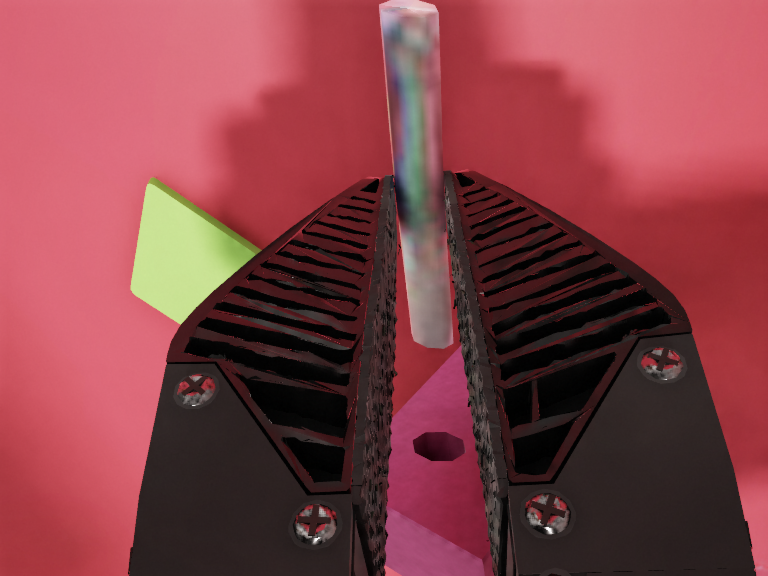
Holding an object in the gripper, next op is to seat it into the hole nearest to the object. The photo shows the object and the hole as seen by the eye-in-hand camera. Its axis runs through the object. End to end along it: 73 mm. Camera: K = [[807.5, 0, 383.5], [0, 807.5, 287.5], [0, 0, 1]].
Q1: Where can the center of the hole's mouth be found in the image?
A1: x=438, y=446
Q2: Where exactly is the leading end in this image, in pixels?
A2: x=432, y=338
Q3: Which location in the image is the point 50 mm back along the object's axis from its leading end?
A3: x=417, y=138
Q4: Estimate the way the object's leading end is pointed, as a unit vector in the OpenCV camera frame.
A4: [0.09, 0.70, 0.71]
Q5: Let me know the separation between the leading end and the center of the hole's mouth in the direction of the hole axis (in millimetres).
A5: 27 mm
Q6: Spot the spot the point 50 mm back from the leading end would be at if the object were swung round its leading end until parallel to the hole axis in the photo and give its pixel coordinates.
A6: x=398, y=120
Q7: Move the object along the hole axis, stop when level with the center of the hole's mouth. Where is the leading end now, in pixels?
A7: x=446, y=427
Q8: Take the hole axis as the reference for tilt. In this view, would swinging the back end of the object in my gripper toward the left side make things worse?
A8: No
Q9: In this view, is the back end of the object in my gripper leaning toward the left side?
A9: No
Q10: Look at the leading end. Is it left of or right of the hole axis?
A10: right
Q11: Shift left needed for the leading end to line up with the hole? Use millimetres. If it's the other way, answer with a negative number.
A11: 2
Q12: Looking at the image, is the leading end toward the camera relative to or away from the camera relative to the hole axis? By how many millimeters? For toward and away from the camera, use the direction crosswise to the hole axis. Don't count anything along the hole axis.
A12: away, 5 mm
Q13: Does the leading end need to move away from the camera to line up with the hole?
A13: no
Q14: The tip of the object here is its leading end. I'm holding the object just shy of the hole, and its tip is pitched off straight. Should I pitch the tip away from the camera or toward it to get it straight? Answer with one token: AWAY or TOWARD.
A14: TOWARD
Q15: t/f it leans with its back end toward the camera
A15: true
